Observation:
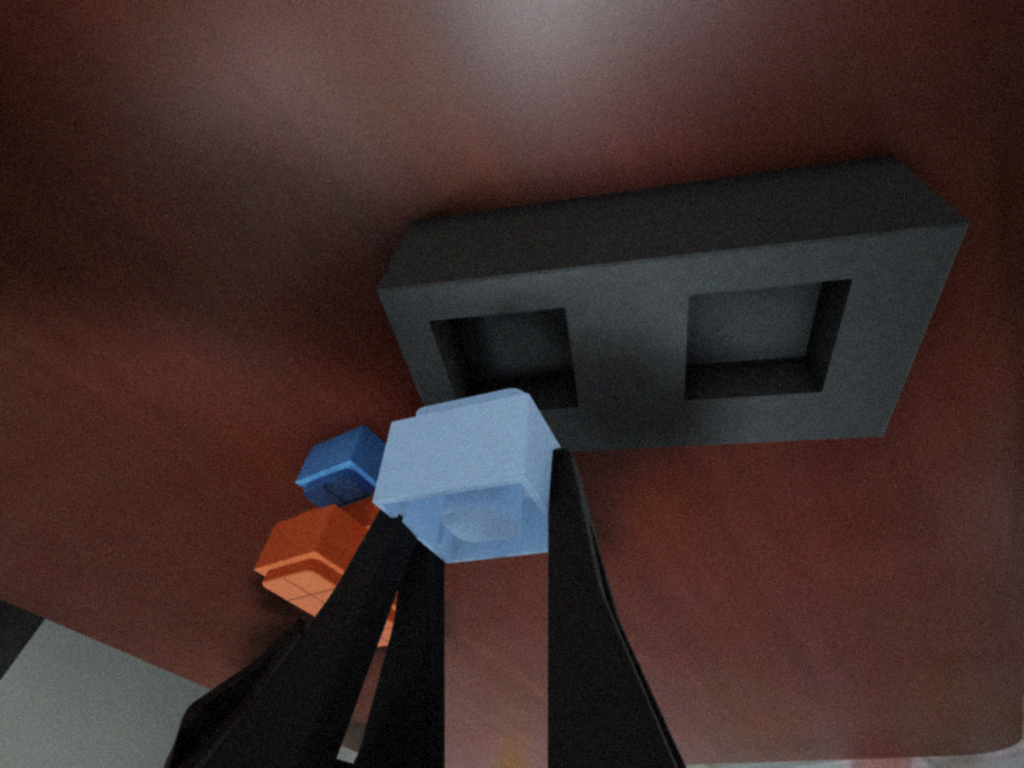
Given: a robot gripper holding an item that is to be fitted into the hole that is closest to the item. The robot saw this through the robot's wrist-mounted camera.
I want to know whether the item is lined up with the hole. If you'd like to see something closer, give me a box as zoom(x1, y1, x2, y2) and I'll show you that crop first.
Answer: zoom(250, 270, 580, 600)
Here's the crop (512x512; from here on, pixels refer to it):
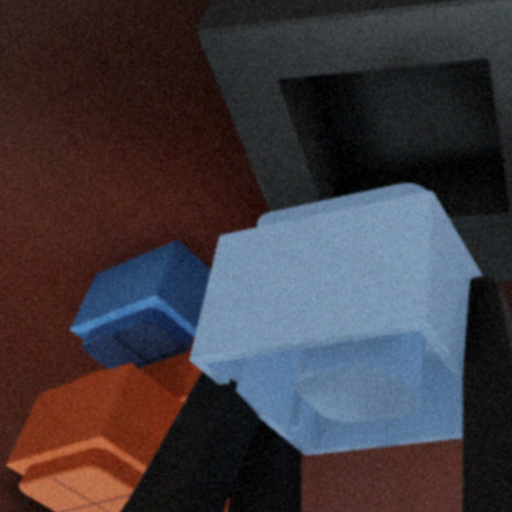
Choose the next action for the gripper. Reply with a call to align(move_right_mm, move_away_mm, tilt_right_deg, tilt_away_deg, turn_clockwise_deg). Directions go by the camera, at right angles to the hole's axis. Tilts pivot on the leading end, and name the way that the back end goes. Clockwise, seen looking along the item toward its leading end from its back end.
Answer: align(2.1, 0.8, -3, -7, 11)
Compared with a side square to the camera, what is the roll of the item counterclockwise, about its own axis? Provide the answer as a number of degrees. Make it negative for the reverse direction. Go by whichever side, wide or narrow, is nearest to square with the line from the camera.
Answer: 27.2
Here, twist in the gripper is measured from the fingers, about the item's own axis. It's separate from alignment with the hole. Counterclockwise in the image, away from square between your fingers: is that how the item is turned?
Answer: Yes
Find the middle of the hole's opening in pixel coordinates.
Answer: [400, 150]
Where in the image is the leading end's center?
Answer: [371, 248]
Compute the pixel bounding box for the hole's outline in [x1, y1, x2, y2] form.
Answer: [277, 58, 510, 225]
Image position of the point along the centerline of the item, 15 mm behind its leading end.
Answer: [362, 337]
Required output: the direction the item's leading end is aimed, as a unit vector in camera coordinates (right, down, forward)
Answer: [0.05, -0.77, 0.64]
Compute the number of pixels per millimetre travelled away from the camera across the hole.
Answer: 4.4
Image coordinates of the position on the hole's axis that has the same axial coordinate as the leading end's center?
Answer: [384, 254]
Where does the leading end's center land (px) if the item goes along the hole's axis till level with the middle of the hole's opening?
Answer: [388, 144]
